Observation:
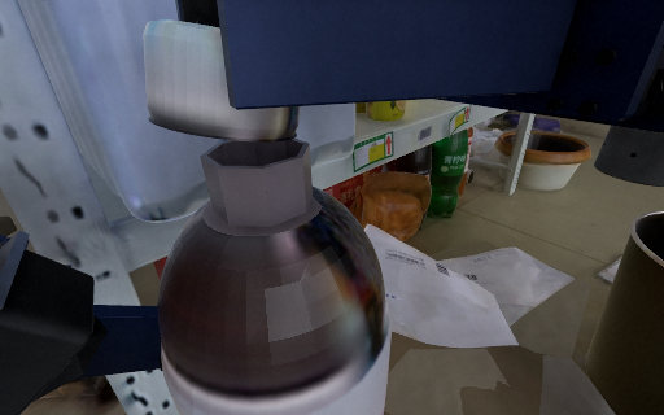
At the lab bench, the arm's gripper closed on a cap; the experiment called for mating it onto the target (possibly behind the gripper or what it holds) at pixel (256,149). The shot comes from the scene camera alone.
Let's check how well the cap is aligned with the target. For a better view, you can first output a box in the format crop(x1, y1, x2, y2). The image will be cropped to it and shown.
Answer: crop(100, 0, 380, 280)
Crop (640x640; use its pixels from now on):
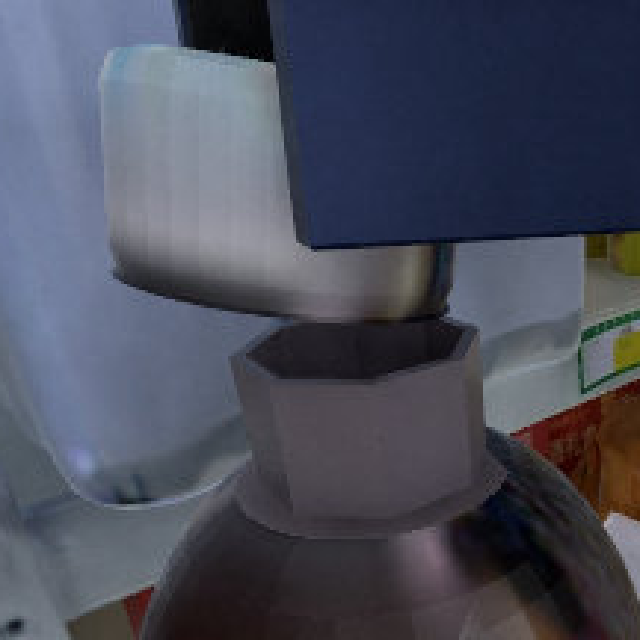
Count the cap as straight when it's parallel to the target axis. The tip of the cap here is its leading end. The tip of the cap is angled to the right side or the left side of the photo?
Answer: It is angled to the left side.
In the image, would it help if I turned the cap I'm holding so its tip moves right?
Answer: Yes
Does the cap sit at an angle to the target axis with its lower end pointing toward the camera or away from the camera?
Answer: toward
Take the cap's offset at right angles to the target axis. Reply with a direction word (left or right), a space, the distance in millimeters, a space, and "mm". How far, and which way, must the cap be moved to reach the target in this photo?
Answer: right 5.7 mm
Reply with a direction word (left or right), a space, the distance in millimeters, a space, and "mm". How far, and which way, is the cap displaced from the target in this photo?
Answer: left 5.7 mm
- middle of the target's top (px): (358, 340)
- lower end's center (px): (292, 285)
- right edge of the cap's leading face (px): (448, 303)
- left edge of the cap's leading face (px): (112, 264)
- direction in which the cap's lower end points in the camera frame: [-0.16, 0.91, 0.37]
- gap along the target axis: 6.8 mm
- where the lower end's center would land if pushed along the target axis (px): (304, 350)
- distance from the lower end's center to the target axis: 5.9 mm
